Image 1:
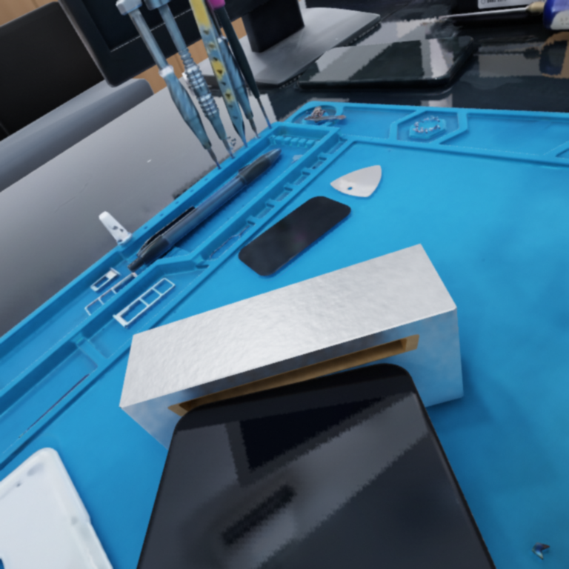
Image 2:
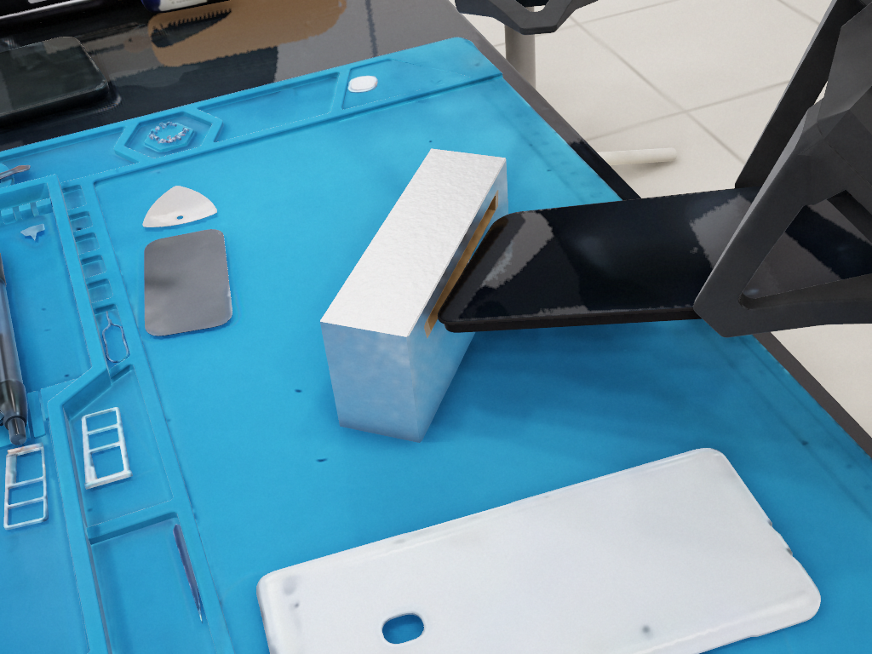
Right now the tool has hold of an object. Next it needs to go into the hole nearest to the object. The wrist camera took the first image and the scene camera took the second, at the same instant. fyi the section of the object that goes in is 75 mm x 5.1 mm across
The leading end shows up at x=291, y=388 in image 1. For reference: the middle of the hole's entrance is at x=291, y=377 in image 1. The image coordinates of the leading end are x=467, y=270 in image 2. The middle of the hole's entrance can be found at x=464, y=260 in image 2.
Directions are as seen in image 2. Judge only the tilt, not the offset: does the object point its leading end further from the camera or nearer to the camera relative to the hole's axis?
further
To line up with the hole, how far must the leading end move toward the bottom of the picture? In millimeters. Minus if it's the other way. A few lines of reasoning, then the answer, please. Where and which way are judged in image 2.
Leading end at x=467, y=270, hole at x=464, y=260
Gap along the axis ≈ 1.4 mm
Pushed straight in, it lands at x=464, y=269
Its miss has a component of 9.4 px toward the bottom of the picture
Scale that way ≈ 2.73 px/mm
Offset = 9.4 / 2.73 = 3.4 mm
So: -3.4
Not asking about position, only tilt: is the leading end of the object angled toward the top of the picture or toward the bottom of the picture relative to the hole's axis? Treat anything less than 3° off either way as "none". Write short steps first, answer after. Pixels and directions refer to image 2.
Leading end at x=467, y=270
50 mm back along its center line: x=596, y=260
If it were straight, that would be at x=601, y=291
The difference has a component of 29.3 px toward the top of the picture
At about 2.86 px/mm, that's 29.3 / 2.86 = 10.2 mm
Its tail end leans asin(10.2 / 50) = 12° that way, so its leading end points toward the bottom of the picture
So: down
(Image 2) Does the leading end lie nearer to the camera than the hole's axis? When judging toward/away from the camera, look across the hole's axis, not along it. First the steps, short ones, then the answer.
Image 2: leading end at x=467, y=270, hole at x=464, y=260
Image 1: leading end at x=291, y=388, hole at x=291, y=377
Let g be the gap along the axis, d the offset away from image 2's camera, and s the offset downward in image 2
s ≈ 3.4 mm
In image 2 it looks 1.8 mm out along the axis: 0.96 g + 0.29 d = 1.8
In image 1 it looks -0.4 mm across the axis (right is positive): 0.89 d - 0.45 s = -0.4
Solving: g = 1.5 mm, d = 1.3 mm
So: no
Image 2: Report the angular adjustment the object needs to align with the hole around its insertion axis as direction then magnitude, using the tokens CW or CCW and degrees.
CCW 4
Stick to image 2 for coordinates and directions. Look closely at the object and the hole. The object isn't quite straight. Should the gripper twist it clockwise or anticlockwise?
anticlockwise
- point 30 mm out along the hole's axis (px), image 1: x=304, y=468
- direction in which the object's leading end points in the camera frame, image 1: [-0.02, -0.46, 0.89]
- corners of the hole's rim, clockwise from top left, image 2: x=495, y=194, x=496, y=208, x=430, y=332, x=428, y=317
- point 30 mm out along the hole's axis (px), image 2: x=543, y=272
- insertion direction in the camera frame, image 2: [-0.94, -0.16, 0.30]
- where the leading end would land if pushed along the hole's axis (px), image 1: x=290, y=384
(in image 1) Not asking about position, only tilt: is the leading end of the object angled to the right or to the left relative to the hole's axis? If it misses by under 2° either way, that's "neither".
right
